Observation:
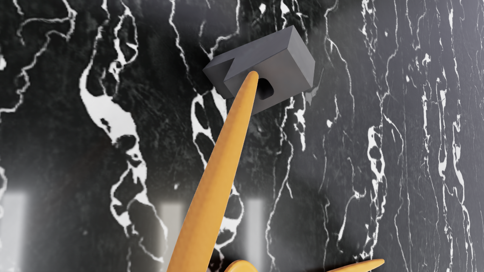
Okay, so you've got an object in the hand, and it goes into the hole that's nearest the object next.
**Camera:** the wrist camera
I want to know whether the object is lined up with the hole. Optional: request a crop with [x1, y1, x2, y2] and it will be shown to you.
[200, 10, 320, 130]
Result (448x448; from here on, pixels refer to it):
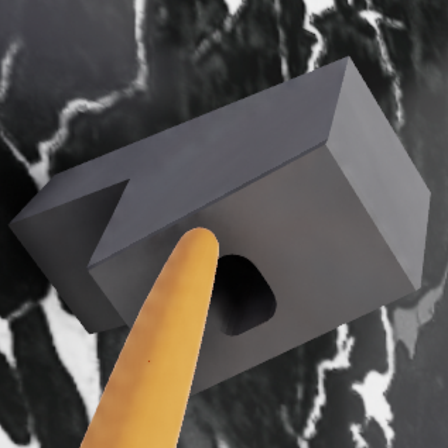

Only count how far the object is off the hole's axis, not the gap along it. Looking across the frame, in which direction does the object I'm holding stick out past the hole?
To the left.

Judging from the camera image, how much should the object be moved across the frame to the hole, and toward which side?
5 mm toward the right

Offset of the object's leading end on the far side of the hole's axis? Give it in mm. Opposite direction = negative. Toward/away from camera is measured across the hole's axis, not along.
-7

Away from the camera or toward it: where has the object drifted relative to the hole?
Toward it

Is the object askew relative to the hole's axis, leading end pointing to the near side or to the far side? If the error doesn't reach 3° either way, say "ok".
near side

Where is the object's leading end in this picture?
[203, 235]

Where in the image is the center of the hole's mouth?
[231, 295]

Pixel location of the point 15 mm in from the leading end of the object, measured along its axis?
[174, 321]

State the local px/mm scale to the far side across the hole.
7.8

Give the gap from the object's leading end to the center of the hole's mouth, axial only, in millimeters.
2 mm

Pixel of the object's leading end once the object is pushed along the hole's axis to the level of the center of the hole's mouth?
[206, 226]

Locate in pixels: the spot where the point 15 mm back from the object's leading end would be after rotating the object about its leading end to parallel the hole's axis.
[178, 302]

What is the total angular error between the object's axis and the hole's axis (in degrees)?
9°
